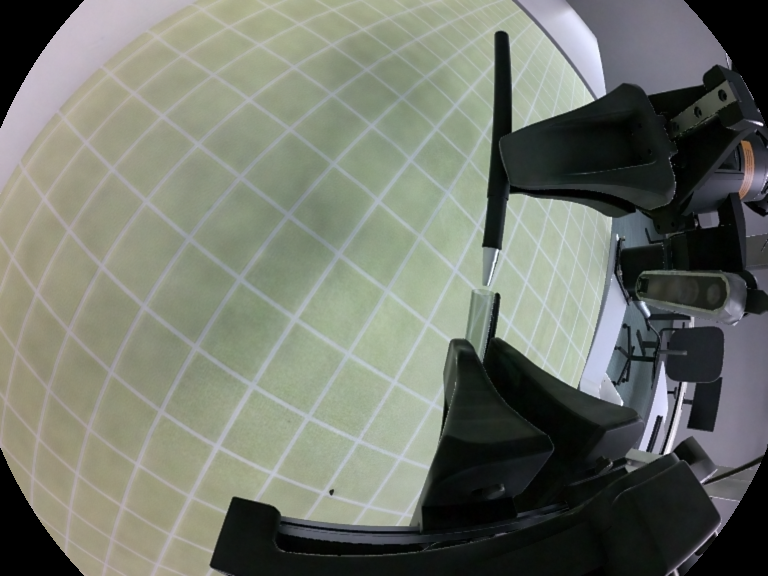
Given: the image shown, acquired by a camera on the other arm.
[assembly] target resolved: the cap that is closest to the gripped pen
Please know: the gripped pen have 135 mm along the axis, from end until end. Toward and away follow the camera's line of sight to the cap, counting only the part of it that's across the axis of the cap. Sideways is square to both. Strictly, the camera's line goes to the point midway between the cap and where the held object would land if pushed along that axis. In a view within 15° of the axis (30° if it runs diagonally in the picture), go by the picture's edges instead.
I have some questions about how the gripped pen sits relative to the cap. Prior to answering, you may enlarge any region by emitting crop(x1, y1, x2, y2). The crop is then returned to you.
crop(440, 230, 550, 340)
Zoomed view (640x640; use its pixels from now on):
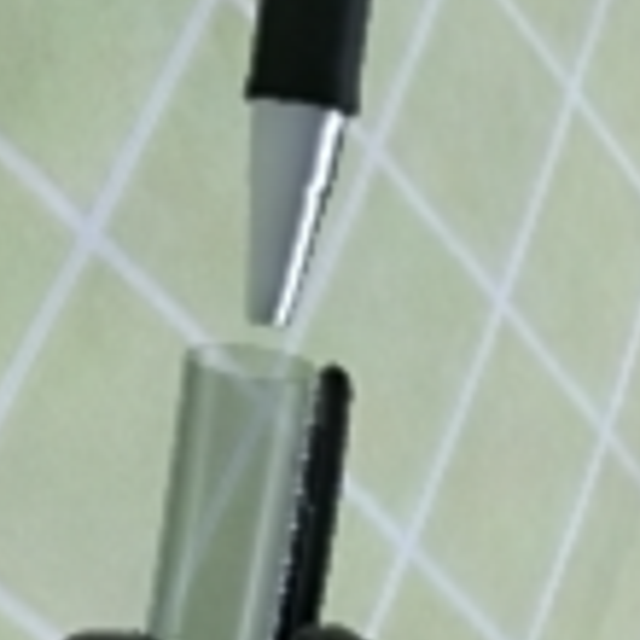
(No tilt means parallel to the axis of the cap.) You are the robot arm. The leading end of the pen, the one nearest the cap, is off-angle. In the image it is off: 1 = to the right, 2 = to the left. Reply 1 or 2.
2
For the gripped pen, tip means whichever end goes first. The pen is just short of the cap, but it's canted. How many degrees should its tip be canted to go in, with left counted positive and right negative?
-2.2°
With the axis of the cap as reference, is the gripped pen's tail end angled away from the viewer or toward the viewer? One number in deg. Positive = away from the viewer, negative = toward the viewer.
10.6
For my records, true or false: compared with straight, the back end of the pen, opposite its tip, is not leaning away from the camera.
False
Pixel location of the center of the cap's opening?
(251, 361)
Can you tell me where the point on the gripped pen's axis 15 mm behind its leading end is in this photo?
(299, 114)
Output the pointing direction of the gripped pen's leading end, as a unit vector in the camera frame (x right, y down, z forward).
[-0.15, 0.98, 0.10]
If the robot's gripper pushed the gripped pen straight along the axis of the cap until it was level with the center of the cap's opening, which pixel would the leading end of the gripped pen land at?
(262, 357)
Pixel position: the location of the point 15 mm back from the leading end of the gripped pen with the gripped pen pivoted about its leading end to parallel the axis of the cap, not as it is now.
(292, 113)
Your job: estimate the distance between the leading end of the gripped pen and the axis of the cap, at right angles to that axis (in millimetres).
1.7
